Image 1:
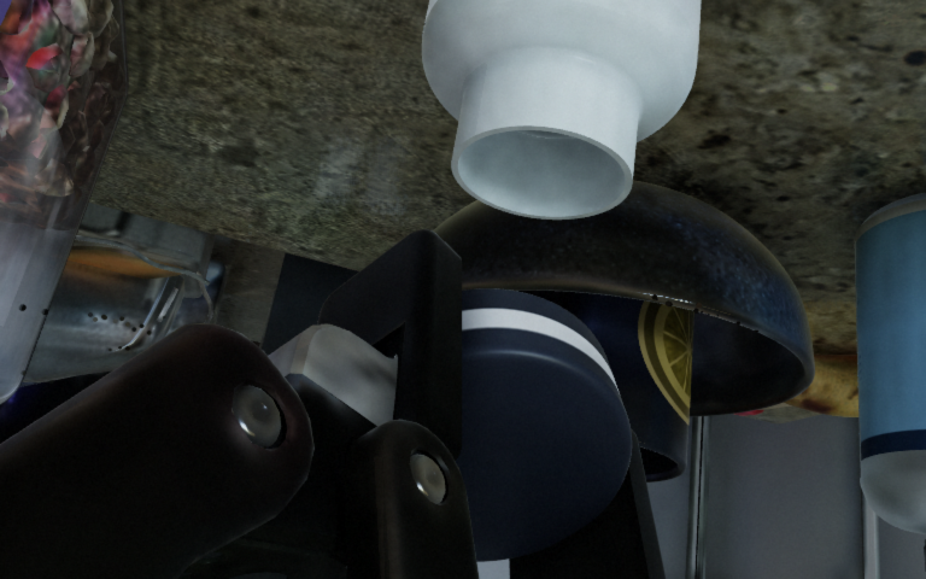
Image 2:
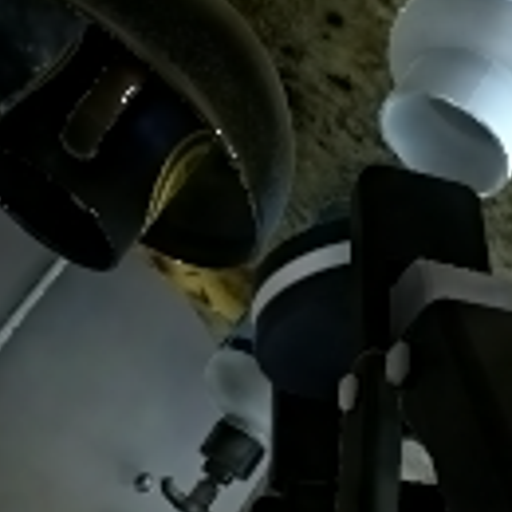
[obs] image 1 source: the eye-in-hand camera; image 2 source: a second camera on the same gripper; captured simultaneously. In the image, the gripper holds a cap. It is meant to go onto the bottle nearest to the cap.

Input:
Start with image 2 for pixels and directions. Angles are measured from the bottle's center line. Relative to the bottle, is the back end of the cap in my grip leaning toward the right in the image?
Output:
Yes
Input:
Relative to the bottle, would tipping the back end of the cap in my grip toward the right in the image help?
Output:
No
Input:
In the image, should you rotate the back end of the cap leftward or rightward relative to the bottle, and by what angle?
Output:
Leftward, 34°
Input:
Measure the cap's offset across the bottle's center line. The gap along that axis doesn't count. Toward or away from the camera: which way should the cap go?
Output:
Away from the camera
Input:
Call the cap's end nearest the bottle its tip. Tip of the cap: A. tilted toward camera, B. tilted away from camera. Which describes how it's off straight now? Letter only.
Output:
B
